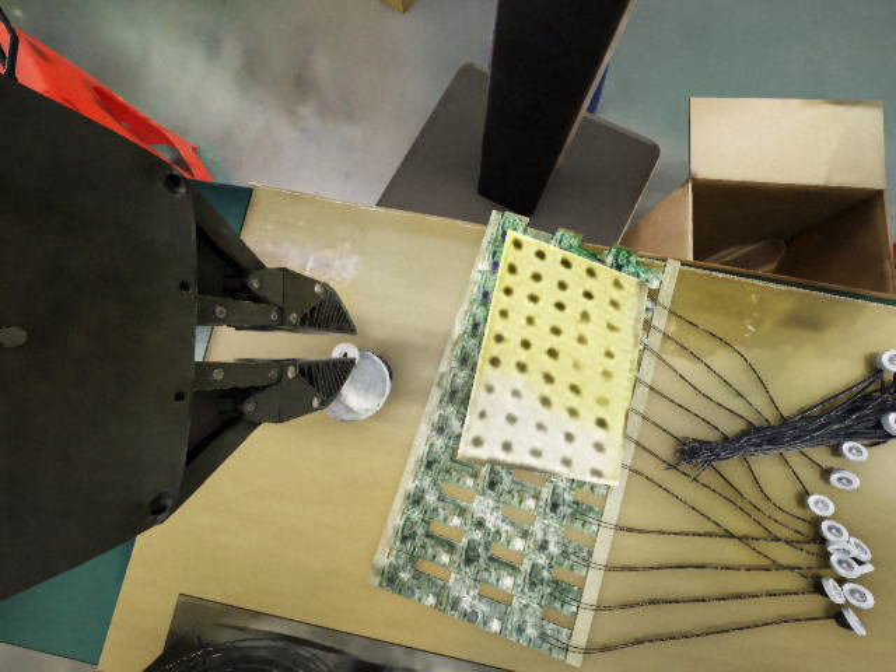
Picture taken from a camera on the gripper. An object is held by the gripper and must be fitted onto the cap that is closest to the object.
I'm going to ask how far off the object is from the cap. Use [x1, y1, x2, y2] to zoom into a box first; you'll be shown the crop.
[270, 240, 480, 450]
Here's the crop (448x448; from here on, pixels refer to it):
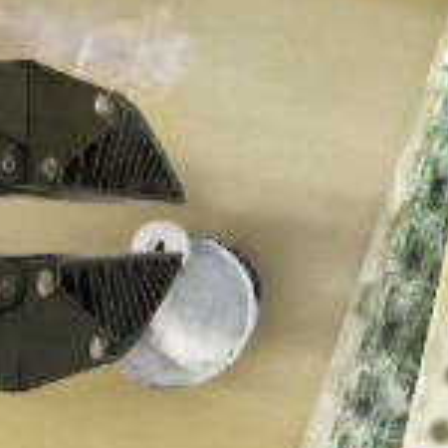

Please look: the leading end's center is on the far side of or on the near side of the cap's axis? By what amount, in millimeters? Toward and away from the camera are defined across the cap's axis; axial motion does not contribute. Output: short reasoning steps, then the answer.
Leading end at [164, 249], cap at [170, 309]
Gap along the axis ≈ 5.9 mm
Pushed straight on, it lands at [170, 251]
Its miss has a component of 8.9 px to the far side
Scale that way ≈ 3.3 px/mm
Offset = 8.9 / 3.3 = 2.7 mm
=> Far side, 2.7 mm

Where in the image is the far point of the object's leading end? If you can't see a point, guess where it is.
[139, 247]

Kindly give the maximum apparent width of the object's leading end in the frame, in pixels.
55 px

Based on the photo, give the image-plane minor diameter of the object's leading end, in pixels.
49 px

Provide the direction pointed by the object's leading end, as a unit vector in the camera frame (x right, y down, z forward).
[0.19, 0.17, 0.97]
